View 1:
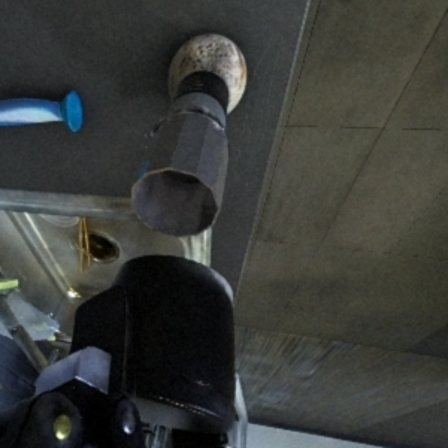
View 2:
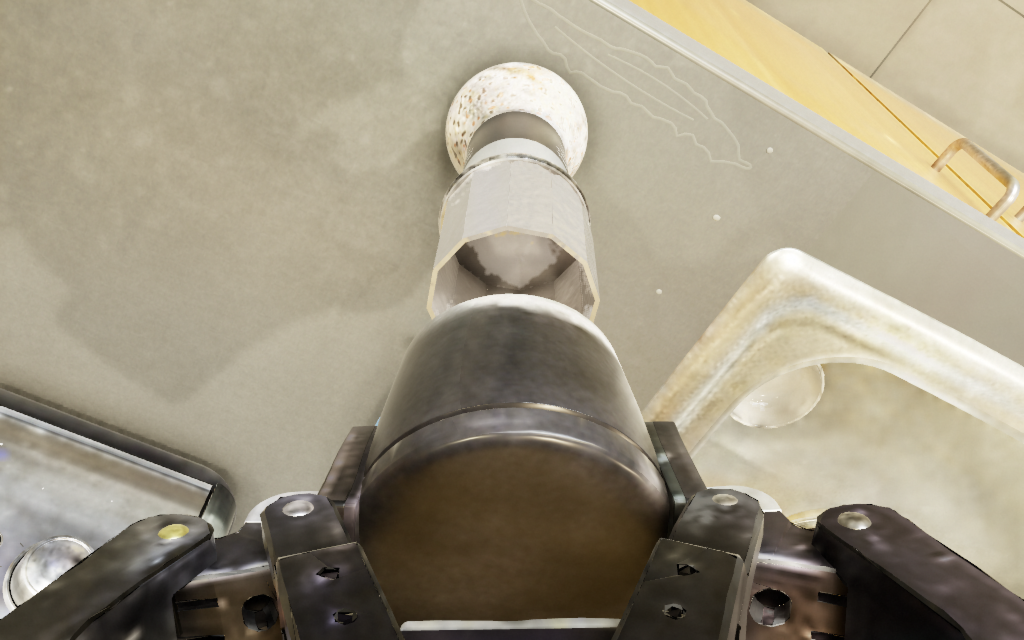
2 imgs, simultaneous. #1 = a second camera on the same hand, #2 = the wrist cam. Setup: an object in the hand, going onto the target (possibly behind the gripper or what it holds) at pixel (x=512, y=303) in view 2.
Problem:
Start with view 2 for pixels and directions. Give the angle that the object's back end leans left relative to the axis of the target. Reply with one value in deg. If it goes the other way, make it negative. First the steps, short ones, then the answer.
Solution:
Leading end at [510, 386]
50 mm back along its center line: [509, 556]
If it were straight, that would be at [503, 553]
The difference has a component of 6.2 px right
At about 5.62 px/mm, that's 6.2 / 5.62 = 1.1 mm
Its back end leans asin(1.1 / 50) = 1° that way, so its leading end points left
Answer: -1

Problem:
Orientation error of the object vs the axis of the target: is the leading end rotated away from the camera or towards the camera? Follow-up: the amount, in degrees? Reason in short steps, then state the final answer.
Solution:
Leading end at [510, 386]
50 mm back along its center line: [509, 556]
If it were straight, that would be at [503, 553]
The difference has a component of 2.4 px away from the camera
At about 3.96 px/mm, that's 2.4 / 3.96 = 0.6 mm
Its back end leans asin(0.6 / 50) = 1° that way, so its leading end points towards the camera
Answer: 1° towards

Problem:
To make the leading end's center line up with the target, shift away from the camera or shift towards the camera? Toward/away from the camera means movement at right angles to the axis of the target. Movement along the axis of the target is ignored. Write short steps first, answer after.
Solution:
View 2: leading end at [510, 386], target at [512, 303]
View 1: leading end at [173, 288], target at [174, 206]
Let g be the gap along the axis, d the offset away from view 2's camera, and s the offset to the right in view 2
s ≈ 0.3 mm
In view 2 it looks 18.7 mm out along the axis: 0.51 g + 0.86 d = 18.7
In view 1 it looks 8.6 mm across the axis (right is positive): -0.76 d + 0.65 s = 8.6
Solving: g = 55.3 mm, d = -11.1 mm
Answer: away

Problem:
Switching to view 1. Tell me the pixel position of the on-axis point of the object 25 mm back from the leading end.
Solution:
[161, 342]

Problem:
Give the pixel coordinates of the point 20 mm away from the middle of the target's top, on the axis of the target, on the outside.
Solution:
[166, 234]

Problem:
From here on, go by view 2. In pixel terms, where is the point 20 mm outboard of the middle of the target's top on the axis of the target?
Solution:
[511, 342]

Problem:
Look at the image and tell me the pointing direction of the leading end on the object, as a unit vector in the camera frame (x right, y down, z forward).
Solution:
[0.00, -0.54, 0.84]

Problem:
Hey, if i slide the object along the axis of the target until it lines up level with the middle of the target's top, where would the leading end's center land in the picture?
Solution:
[514, 270]

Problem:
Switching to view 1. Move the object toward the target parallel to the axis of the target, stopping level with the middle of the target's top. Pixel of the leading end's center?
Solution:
[192, 201]

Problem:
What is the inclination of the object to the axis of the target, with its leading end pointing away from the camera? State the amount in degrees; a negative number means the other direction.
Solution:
-1

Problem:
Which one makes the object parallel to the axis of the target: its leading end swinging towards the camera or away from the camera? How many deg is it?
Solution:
1° away
